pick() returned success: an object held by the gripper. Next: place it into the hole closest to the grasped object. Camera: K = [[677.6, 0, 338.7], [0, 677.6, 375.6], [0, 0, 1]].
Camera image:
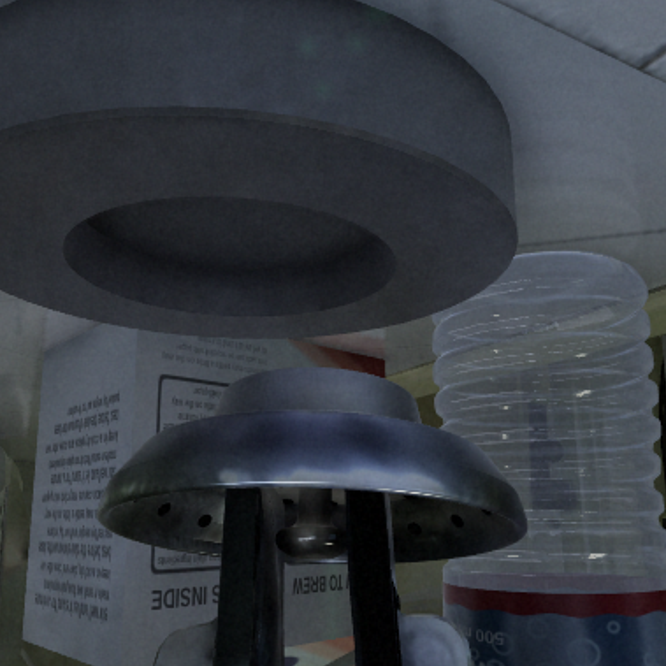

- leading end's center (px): [318, 405]
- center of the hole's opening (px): [235, 270]
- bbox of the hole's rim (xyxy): [62, 196, 396, 316]
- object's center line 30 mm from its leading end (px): [313, 554]
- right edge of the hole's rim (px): [394, 274]
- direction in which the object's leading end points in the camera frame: [0.02, -0.92, 0.39]
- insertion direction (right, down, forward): [-0.01, -0.98, 0.20]
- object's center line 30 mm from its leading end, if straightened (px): [318, 556]
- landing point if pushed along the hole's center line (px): [318, 256]

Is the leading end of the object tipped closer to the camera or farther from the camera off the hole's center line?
farther

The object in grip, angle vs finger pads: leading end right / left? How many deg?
right, 4 degrees

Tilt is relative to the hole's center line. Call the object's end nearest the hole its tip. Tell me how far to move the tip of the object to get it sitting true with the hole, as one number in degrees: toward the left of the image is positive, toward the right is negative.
3°

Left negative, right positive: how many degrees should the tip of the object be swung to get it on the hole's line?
-3°

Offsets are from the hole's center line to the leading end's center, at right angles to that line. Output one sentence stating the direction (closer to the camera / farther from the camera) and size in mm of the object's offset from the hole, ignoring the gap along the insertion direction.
The object is 10 mm closer to the camera.

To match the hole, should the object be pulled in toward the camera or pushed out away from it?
Pushed out
